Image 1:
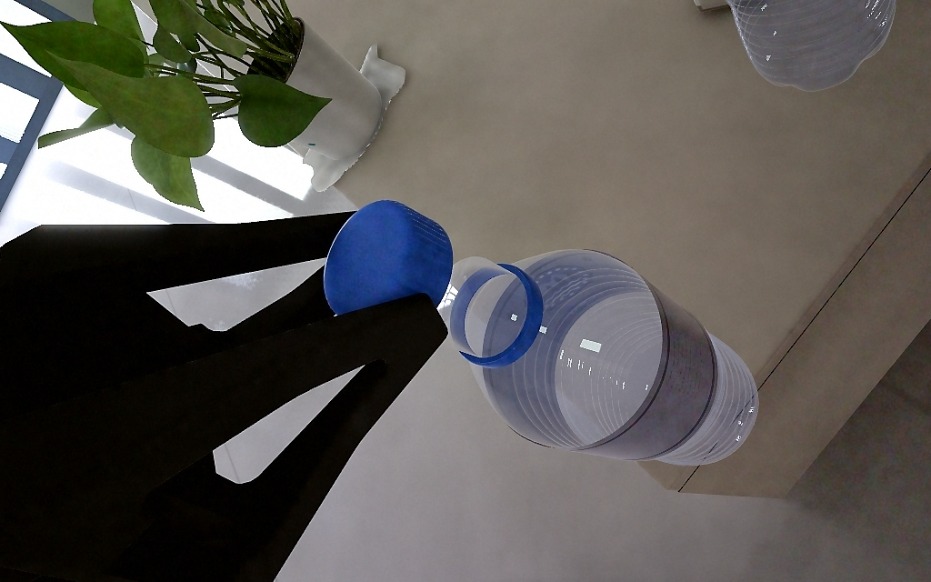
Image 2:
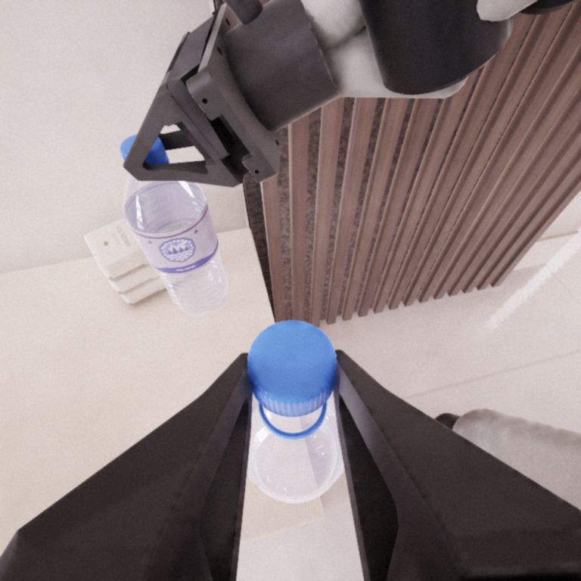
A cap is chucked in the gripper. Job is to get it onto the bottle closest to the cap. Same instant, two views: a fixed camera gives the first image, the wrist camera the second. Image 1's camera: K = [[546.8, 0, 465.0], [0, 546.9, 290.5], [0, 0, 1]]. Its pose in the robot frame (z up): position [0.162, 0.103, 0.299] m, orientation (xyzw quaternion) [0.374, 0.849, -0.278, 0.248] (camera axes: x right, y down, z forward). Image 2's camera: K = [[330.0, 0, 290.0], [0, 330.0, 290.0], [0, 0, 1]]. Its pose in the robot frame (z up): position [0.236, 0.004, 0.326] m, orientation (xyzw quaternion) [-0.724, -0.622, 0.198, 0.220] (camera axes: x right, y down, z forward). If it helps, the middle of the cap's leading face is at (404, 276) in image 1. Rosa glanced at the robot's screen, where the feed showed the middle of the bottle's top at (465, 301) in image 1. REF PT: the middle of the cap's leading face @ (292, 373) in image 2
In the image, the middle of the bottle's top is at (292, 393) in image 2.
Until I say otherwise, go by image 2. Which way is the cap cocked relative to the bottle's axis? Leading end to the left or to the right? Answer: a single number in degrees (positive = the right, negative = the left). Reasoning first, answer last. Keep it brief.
Leading end at (292, 373)
10 mm back along its center line: (291, 361)
If it were straight, that would be at (292, 362)
The difference has a component of 0.1 px to the left
At about 3.12 px/mm, that's 0.1 / 3.12 = 0.0 mm
Its tail end leans asin(0.0 / 10) = 0° that way
Answer: 0
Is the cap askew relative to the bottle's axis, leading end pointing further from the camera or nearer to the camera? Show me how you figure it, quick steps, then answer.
If it were straight, the cap would be seen about 20° from end-on
It's seen about 22° from end-on
Its tail end leans 22 - 20 = 2° further from the camera, so its leading end points nearer to the camera
Answer: nearer
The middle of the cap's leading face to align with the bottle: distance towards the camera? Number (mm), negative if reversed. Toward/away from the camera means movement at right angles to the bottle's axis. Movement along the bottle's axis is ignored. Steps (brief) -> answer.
Image 2: leading end at (292, 373), bottle at (292, 393)
Image 1: leading end at (404, 276), bottle at (465, 301)
Let g be the gap along the axis, d the offset away from image 2's camera, and s the offset to the right in image 2
s ≈ 0.1 mm
In image 2 it looks 6.5 mm out along the axis: 0.3 g + 0.96 d = 6.5
In image 1 it looks 15.5 mm out along the axis: 0.69 g - 0.33 d - 0.65 s = 15.5
Solving: g = 22.4 mm, d = -0.2 mm
Answer: -0.2
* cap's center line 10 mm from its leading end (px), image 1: (373, 261)
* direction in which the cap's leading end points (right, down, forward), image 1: [0.61, 0.32, 0.73]
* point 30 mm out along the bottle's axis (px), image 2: (291, 364)
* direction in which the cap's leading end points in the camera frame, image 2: [0.02, 0.60, 0.80]
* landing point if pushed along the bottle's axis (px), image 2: (292, 393)
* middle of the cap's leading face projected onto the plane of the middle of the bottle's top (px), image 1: (464, 302)
